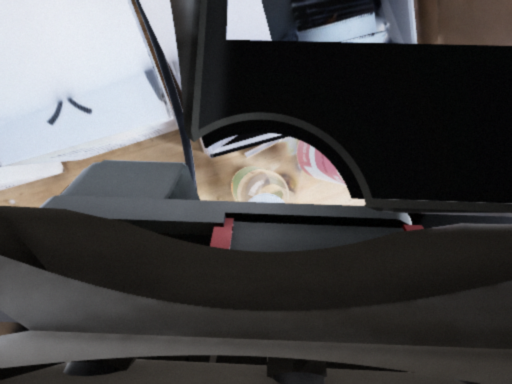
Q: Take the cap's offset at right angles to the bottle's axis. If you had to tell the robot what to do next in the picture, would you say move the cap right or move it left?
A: I'd say move it right.
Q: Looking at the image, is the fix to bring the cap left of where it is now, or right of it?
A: The fix is to bring it right.
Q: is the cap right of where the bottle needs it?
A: no
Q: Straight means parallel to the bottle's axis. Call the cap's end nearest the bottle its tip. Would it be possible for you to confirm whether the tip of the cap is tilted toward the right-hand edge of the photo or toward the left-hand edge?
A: It is tilted toward the right-hand edge.
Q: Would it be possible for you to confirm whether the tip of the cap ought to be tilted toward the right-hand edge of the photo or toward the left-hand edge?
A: It ought to be tilted toward the left-hand edge.
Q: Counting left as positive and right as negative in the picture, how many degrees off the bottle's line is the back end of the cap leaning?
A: 16°
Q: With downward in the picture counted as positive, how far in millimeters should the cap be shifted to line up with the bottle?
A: -4.3 mm
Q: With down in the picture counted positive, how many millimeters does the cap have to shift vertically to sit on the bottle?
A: -4.3 mm
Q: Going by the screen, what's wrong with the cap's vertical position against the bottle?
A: It's low
